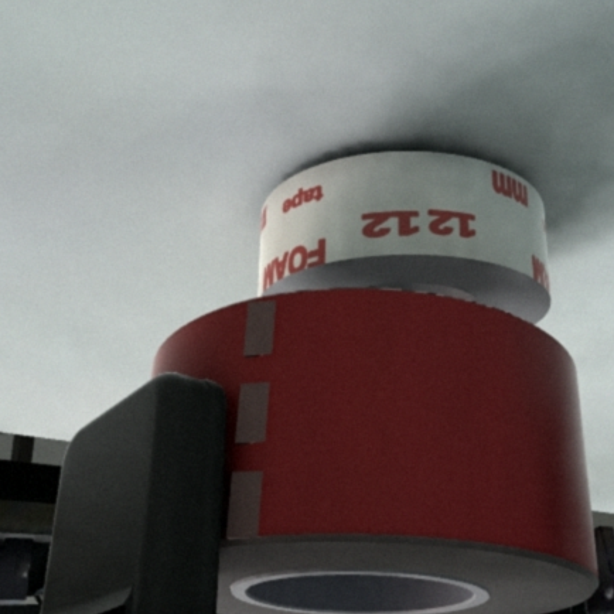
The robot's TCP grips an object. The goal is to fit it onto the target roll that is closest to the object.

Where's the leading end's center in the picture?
[363, 386]
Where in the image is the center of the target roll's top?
[403, 311]
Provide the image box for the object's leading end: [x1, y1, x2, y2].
[153, 285, 576, 453]
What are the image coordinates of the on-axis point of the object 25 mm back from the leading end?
[359, 590]
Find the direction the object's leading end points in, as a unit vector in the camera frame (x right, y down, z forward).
[0.02, -0.89, 0.46]
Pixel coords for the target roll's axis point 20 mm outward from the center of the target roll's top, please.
[405, 437]
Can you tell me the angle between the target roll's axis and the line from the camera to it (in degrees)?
71°
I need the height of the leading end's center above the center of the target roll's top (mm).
18 mm
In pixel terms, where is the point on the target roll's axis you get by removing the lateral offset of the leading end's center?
[405, 422]
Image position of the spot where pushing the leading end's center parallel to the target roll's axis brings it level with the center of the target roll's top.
[363, 257]
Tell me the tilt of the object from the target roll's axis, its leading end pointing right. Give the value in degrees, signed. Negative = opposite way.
1
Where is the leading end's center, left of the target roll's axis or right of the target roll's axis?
Left
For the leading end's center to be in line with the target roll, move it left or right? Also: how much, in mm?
Right, 6 mm
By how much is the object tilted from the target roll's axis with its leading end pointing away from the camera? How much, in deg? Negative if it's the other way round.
8
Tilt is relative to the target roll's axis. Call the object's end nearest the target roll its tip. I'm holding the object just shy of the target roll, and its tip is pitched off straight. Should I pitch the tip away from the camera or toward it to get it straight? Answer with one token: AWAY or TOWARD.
TOWARD
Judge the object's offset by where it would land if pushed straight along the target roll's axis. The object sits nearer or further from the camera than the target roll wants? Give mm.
Nearer, 22 mm.
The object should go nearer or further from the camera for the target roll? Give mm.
Further, 22 mm.
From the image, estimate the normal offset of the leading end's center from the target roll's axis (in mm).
23 mm
